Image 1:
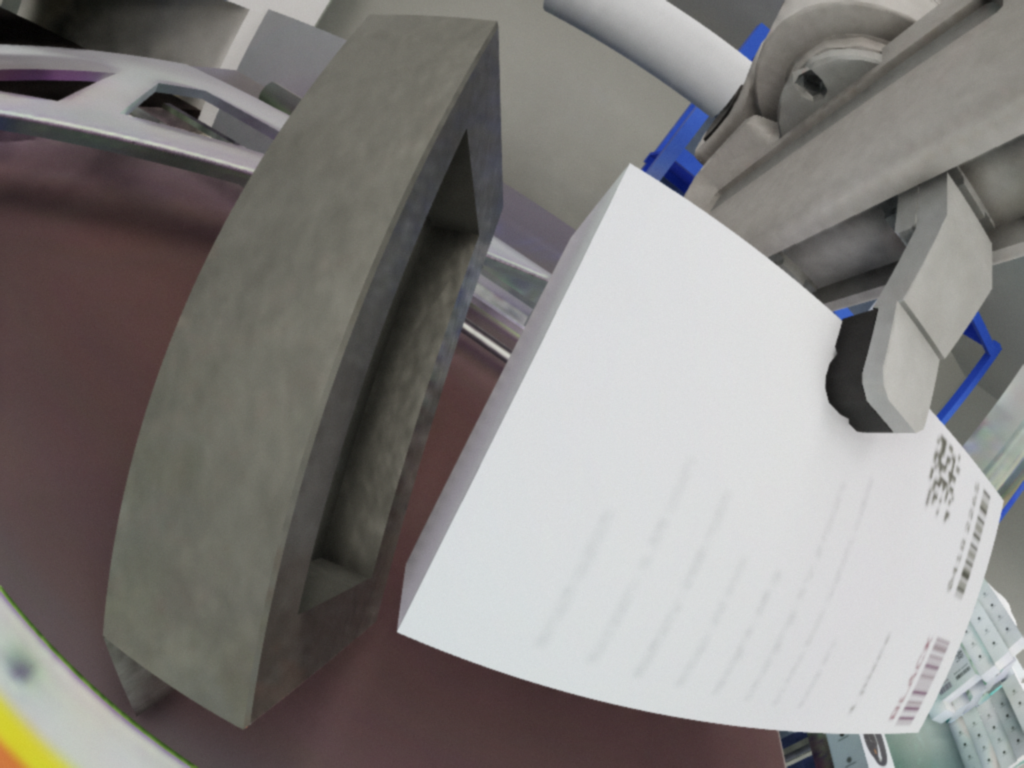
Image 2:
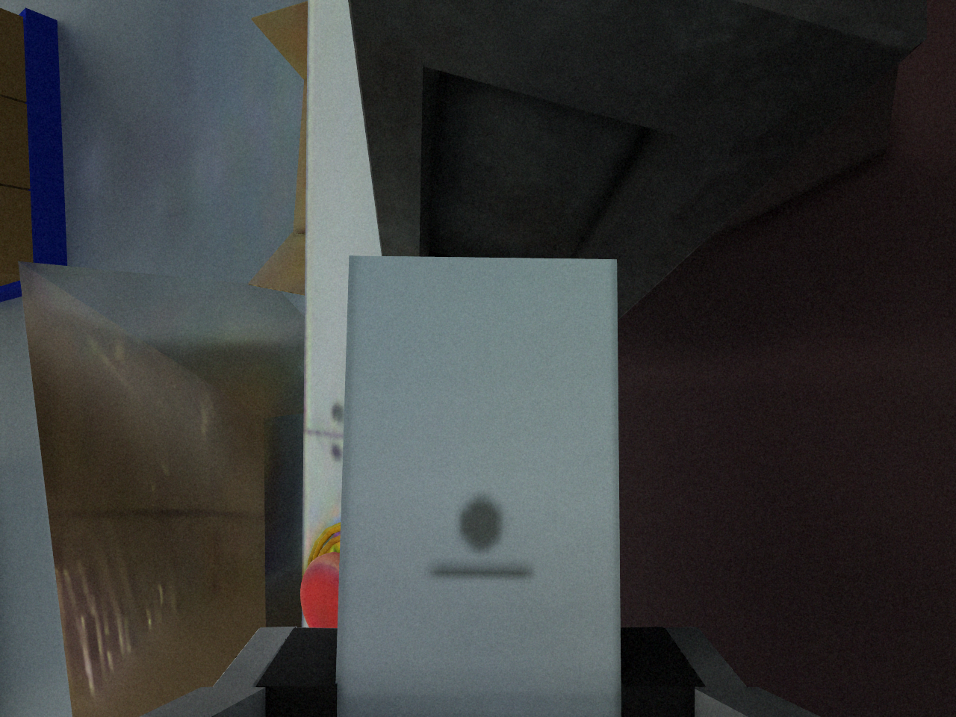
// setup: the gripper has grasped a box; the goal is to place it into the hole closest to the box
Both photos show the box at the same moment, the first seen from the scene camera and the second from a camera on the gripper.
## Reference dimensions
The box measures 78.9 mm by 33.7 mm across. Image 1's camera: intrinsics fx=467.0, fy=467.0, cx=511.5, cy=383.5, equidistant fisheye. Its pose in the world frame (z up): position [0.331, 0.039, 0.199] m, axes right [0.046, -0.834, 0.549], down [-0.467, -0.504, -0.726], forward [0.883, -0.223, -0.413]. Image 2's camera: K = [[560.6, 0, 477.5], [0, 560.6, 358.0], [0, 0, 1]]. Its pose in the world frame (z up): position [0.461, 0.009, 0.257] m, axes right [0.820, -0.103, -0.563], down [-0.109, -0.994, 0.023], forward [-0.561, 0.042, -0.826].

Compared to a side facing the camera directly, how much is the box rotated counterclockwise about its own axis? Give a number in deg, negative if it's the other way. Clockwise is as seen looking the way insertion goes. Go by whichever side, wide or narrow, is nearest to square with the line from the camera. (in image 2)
-1

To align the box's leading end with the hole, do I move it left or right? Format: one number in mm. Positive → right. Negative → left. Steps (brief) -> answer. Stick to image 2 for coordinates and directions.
Leading end at (479, 310), hole at (505, 238)
Gap along the axis ≈ 17.6 mm
Pushed straight in, it lands at (498, 231)
Its miss has a component of 8.3 px left
Scale that way ≈ 4.85 px/mm
Offset = 8.3 / 4.85 = 1.7 mm
Final answer: 1.7

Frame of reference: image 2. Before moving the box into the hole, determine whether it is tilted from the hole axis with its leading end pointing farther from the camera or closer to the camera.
closer

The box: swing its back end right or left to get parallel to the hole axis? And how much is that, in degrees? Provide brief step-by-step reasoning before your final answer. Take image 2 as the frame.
Leading end at (479, 310)
50 mm back along its center line: (476, 573)
If it were straight, that would be at (415, 576)
The difference has a component of 61.1 px right
At about 5.55 px/mm, that's 61.1 / 5.55 = 11.0 mm
Its back end leans asin(11.0 / 50) = 13° that way, so its leading end points left
Final answer: left, 13°

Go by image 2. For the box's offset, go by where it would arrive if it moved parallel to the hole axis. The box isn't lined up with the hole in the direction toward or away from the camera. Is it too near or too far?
Too near

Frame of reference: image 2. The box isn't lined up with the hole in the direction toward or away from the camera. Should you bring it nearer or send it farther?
Farther

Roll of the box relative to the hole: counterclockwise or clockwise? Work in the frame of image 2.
counterclockwise
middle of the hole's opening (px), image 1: (406, 372)
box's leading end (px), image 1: (504, 385)
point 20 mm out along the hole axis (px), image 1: (515, 401)
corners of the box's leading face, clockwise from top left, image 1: (629, 163), (396, 632), (405, 563), (570, 238)
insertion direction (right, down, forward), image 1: [-0.96, -0.26, 0.06]
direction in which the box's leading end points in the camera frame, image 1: [-0.88, -0.46, -0.12]
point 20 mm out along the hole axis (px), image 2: (484, 326)
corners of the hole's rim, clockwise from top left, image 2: (422, 66), (678, 136), (546, 321), (418, 289)
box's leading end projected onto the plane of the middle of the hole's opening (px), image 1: (407, 360)

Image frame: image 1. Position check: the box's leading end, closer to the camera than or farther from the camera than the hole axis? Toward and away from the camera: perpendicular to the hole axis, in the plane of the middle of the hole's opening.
closer

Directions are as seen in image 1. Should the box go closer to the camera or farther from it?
Farther
